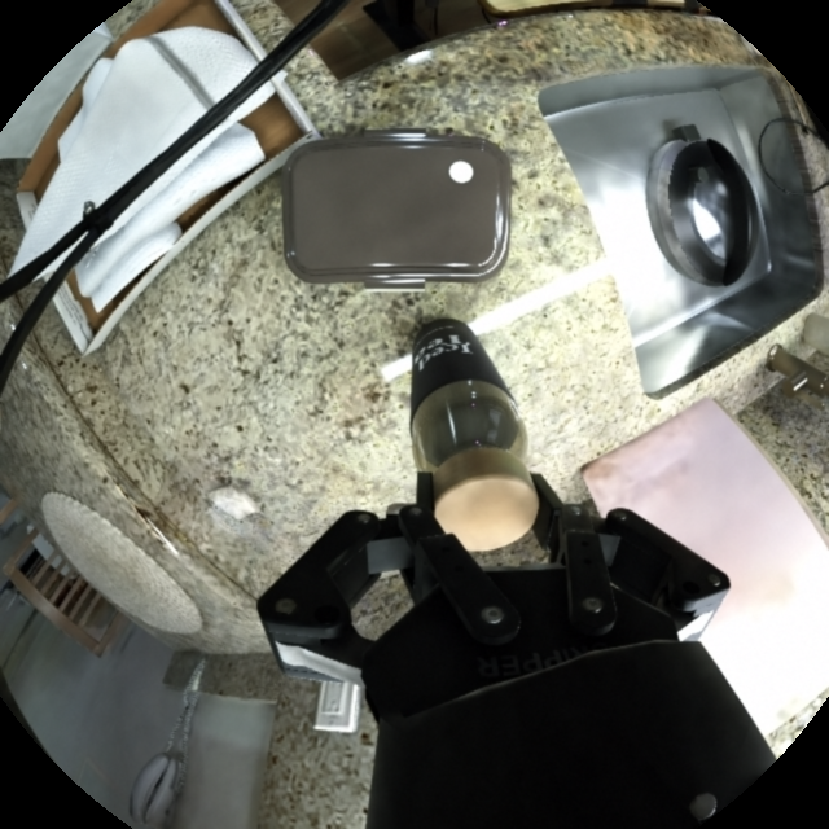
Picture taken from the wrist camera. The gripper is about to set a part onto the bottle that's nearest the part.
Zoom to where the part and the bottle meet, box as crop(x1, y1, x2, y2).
crop(410, 400, 560, 550)
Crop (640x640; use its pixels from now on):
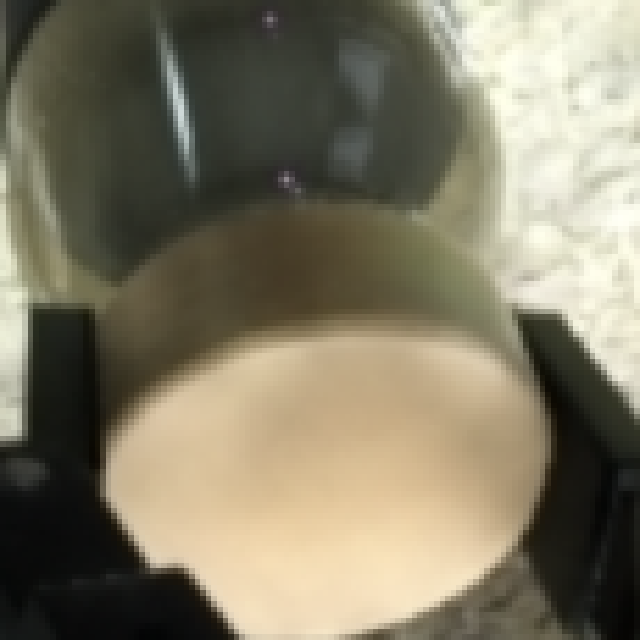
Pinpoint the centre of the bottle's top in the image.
(291,341)
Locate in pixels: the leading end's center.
(297,371)
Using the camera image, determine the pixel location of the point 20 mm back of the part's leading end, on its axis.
(320,497)
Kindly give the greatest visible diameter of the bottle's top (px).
351 px
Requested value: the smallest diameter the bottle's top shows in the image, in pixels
264 px
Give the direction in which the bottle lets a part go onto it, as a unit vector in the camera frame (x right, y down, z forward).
[0.00, -0.47, 0.88]
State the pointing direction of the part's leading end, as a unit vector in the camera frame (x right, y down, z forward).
[0.03, -0.49, 0.87]
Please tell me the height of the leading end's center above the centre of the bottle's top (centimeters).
0.49 cm
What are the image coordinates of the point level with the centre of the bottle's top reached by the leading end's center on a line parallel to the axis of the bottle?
(291,344)
